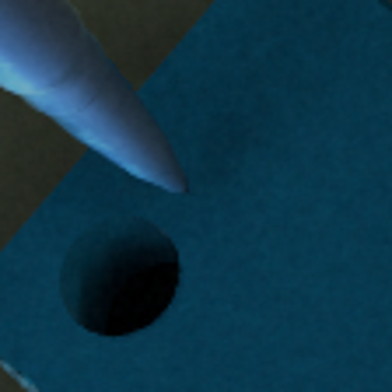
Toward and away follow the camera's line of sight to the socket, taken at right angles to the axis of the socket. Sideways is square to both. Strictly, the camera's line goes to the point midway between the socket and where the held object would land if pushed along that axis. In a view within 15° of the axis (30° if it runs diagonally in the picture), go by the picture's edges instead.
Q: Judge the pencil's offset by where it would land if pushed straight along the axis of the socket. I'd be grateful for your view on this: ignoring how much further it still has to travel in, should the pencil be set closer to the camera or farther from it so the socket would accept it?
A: closer
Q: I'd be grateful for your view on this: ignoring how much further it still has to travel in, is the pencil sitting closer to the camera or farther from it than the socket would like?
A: farther
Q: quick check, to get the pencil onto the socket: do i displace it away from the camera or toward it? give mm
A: toward the camera, 0.7 mm
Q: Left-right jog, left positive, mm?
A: 8.6 mm
